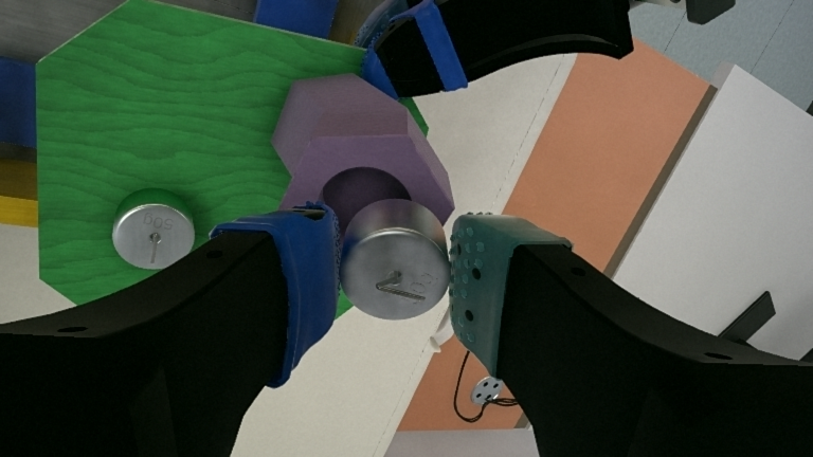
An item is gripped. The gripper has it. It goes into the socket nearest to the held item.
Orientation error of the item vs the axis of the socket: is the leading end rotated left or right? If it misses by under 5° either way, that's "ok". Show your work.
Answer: Leading end at (395, 243)
20 mm back along its center line: (394, 291)
If it were straight, that would be at (394, 289)
The difference has a component of 1.1 px right
At about 4.79 px/mm, that's 1.1 / 4.79 = 0.2 mm
Its rear end leans asin(0.2 / 20) = 1° that way, so its leading end points left
So: ok
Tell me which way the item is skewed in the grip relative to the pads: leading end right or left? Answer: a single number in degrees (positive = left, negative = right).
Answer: 0
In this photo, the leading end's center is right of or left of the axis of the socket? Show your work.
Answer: Leading end at (395, 243), socket at (365, 212)
Gap along the axis ≈ 13.0 mm
Pushed straight in, it lands at (395, 219)
Its miss has a component of 31.0 px right
Scale that way ≈ 3.8 px/mm
Offset = 31.0 / 3.8 = 8.2 mm
So: right
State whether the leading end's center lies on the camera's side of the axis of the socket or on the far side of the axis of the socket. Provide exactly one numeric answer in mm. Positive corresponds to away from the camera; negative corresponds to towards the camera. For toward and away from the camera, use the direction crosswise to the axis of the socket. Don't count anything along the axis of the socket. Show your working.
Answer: Leading end at (395, 243), socket at (365, 212)
Gap along the axis ≈ 13.0 mm
Pushed straight in, it lands at (395, 219)
Its miss has a component of 4.4 px away from the camera
Scale that way ≈ 3.4 px/mm
Offset = 4.4 / 3.4 = 1.3 mm
So: 1.3
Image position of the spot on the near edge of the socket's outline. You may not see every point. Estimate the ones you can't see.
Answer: (367, 166)
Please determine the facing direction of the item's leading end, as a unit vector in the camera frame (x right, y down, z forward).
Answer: [-0.02, -0.49, 0.87]
